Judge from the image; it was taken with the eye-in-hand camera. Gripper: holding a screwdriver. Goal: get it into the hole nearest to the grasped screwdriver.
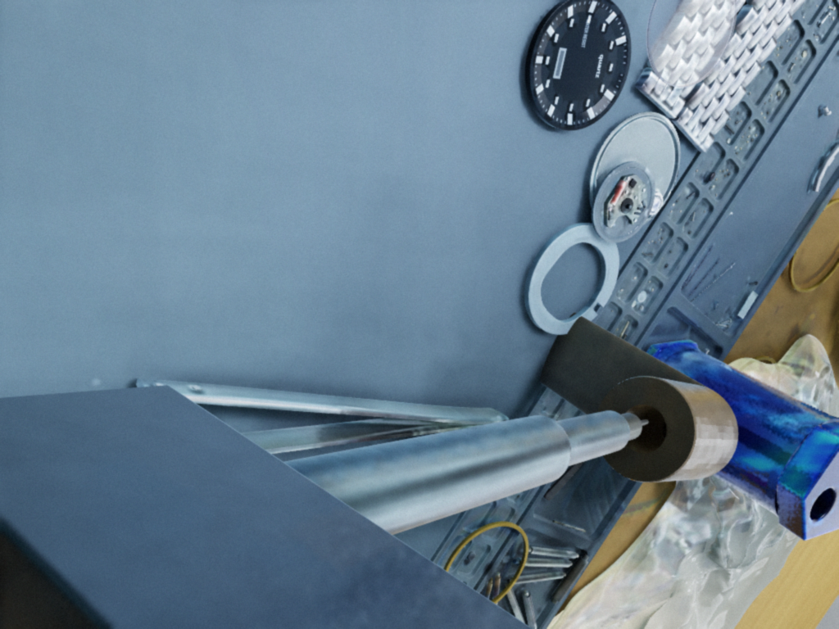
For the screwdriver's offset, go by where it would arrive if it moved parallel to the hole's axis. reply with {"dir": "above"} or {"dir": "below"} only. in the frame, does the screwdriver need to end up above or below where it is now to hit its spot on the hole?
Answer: {"dir": "below"}

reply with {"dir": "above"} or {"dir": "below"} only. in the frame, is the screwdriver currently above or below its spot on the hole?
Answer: {"dir": "above"}

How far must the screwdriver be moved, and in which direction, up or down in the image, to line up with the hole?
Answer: 1 mm down

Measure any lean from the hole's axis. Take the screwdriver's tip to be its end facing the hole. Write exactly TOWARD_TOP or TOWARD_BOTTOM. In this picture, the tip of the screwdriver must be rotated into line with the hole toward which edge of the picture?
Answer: TOWARD_BOTTOM

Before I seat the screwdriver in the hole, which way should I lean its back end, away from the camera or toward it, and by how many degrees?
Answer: Away from the camera, by 2 degrees.

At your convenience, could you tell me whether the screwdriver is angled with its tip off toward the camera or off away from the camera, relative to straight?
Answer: Away

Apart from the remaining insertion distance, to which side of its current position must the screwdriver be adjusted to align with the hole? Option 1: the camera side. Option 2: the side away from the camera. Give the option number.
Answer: 2

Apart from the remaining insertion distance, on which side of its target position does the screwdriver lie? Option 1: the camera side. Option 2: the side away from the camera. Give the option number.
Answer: 1
